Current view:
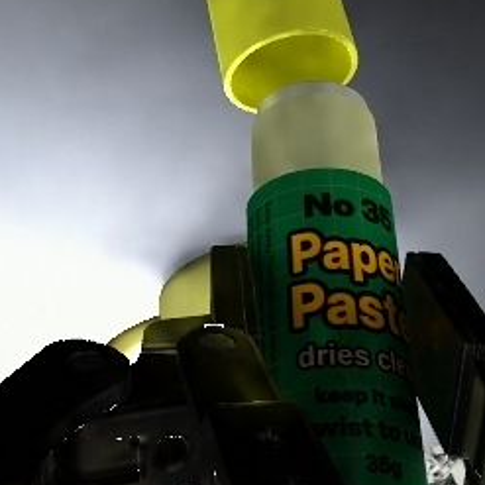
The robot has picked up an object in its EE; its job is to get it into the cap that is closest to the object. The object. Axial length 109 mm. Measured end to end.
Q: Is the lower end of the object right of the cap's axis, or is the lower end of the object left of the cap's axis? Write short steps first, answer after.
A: Leading end at (311, 115), cap at (291, 75)
Gap along the axis ≈ 9.6 mm
Pushed straight in, it lands at (302, 80)
Its miss has a component of 9.3 px right
Scale that way ≈ 4.49 px/mm
Offset = 9.3 / 4.49 = 2.1 mm
Answer: Right

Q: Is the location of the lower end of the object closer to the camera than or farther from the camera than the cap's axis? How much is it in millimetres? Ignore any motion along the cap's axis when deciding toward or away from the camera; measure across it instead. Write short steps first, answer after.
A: Leading end at (311, 115), cap at (291, 75)
Gap along the axis ≈ 9.6 mm
Pushed straight in, it lands at (302, 80)
Its miss has a component of 8.1 px farther from the camera
Scale that way ≈ 2.54 px/mm
Offset = 8.1 / 2.54 = 3.2 mm
Answer: Farther, 3.2 mm

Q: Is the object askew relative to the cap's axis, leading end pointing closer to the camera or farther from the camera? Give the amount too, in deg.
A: Farther, 6°

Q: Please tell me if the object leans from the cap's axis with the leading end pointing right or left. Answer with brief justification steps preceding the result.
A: Leading end at (311, 115)
50 mm back along its center line: (326, 320)
If it were straight, that would be at (365, 324)
The difference has a component of 36.3 px left
At about 5.22 px/mm, that's 36.3 / 5.22 = 7.0 mm
Its tail end leans asin(7.0 / 50) = 8° that way, so its leading end points right
Answer: Right

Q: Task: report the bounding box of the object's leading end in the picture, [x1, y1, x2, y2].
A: [255, 78, 367, 148]

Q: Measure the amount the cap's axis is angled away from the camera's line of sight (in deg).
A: 55°

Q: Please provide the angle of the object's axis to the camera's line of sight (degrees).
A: 52°

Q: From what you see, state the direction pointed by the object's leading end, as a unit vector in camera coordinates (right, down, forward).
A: [0.03, -0.86, 0.52]

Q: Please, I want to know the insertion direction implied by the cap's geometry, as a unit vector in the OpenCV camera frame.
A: [-0.14, -0.88, 0.45]

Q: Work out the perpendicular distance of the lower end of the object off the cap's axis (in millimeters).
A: 3.8 mm
